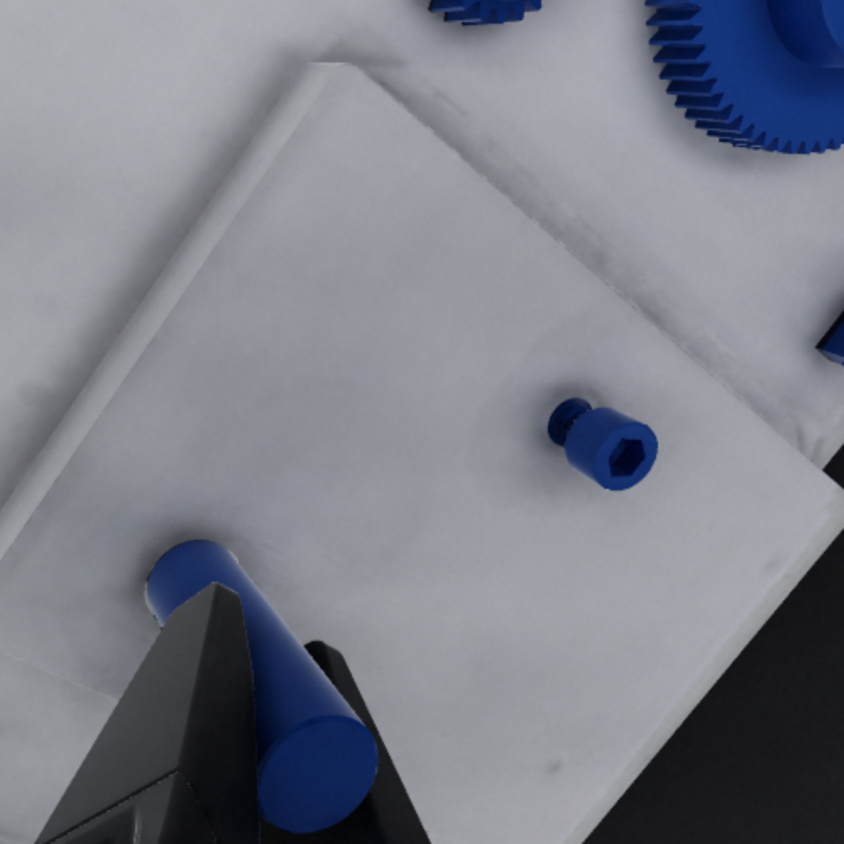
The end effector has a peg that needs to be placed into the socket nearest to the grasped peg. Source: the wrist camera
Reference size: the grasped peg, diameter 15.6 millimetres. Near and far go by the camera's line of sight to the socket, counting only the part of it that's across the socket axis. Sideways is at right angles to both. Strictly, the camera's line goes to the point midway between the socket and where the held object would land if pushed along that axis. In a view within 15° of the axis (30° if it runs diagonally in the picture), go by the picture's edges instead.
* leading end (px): [192, 582]
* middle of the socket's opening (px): [194, 586]
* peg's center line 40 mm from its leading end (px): [288, 730]
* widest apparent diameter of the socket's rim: 101 px
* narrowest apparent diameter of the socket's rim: 83 px
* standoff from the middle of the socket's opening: 3 mm
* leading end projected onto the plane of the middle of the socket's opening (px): [187, 572]
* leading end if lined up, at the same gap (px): [199, 597]
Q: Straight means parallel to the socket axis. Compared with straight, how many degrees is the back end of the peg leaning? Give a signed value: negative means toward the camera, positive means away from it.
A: -3°
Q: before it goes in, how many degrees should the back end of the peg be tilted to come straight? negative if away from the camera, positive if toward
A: -3°
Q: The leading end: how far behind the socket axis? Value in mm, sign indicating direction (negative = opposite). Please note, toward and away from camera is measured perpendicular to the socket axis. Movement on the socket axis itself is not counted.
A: -3
